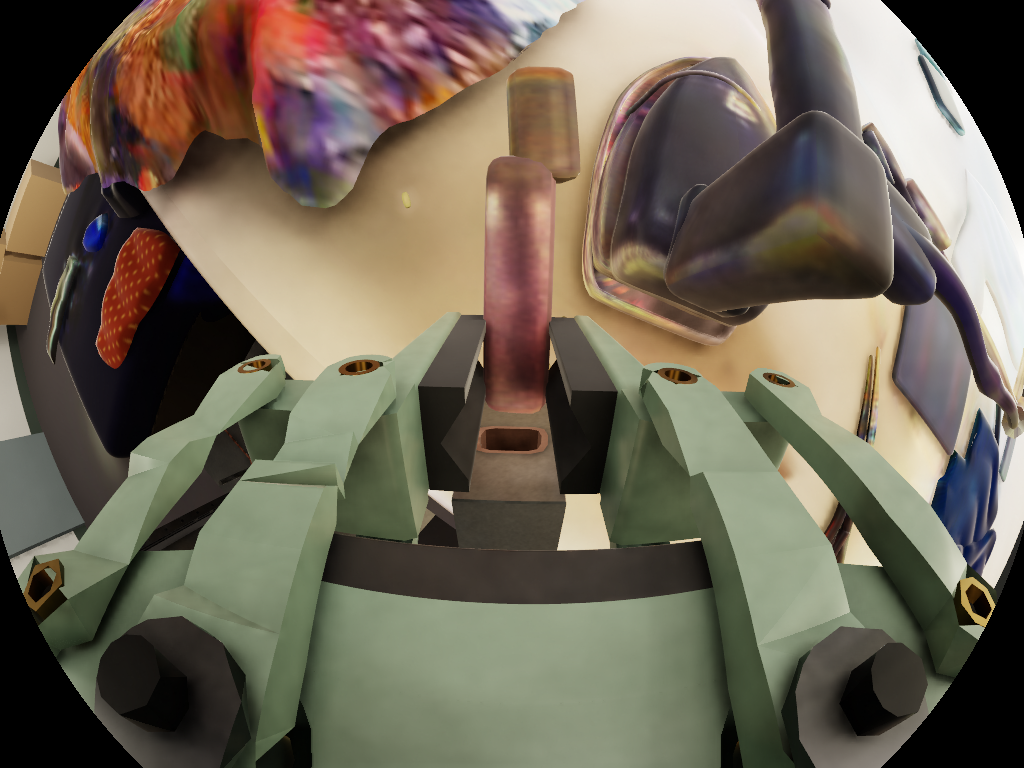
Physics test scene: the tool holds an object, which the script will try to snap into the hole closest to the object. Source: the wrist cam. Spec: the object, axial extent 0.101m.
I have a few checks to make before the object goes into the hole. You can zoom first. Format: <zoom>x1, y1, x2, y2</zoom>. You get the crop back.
<zoom>350, 190, 740, 580</zoom>
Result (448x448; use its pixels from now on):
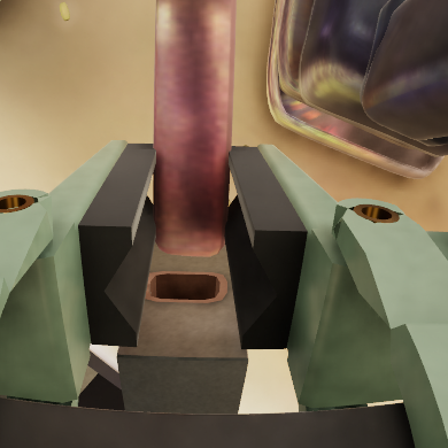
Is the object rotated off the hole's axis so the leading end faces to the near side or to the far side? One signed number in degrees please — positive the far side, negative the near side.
-13.6
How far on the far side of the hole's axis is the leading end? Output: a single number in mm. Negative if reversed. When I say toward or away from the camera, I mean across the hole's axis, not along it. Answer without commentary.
-9.4
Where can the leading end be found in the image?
[191, 254]
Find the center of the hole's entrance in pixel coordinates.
[184, 286]
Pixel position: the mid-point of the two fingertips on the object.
[191, 187]
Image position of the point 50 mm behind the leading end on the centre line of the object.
[195, 52]
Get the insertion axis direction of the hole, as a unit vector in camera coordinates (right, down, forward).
[-0.02, 0.84, 0.54]
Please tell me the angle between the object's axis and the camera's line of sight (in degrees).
67.0°
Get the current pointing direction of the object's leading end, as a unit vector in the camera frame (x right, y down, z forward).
[-0.01, 0.95, 0.32]
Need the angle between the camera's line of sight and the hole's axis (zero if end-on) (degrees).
49.0°
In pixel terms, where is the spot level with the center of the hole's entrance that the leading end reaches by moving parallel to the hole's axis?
[189, 308]
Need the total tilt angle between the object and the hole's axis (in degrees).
13.6°
